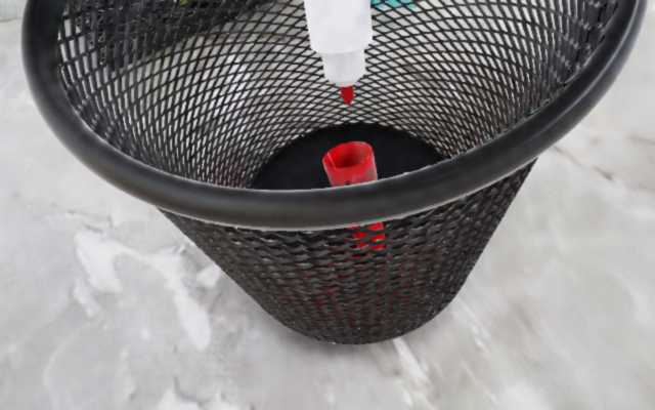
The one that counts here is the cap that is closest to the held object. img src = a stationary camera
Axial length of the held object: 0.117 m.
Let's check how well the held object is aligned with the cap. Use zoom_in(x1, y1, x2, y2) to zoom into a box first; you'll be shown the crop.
zoom_in(240, 0, 460, 220)
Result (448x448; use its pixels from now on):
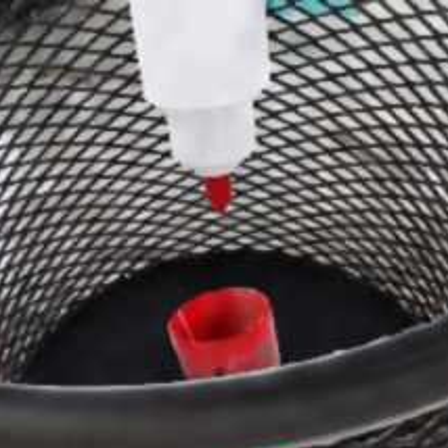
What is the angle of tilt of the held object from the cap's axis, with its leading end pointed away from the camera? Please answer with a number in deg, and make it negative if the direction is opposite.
2
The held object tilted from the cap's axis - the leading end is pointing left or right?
left
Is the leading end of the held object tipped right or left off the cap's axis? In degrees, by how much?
7 deg left
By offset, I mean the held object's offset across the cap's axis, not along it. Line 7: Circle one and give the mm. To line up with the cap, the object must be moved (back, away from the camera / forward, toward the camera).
Back, away from the camera, 4 mm
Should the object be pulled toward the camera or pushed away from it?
pushed
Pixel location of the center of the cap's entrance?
(218,314)
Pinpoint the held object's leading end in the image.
(221,212)
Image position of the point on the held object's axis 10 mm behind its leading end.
(211,131)
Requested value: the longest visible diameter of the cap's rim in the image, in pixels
94
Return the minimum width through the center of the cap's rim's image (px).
47
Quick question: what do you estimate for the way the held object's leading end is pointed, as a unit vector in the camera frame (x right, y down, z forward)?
[0.14, 0.77, 0.62]
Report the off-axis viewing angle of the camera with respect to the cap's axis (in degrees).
60
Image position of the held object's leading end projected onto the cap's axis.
(189,208)
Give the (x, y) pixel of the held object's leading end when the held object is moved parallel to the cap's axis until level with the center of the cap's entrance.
(248,321)
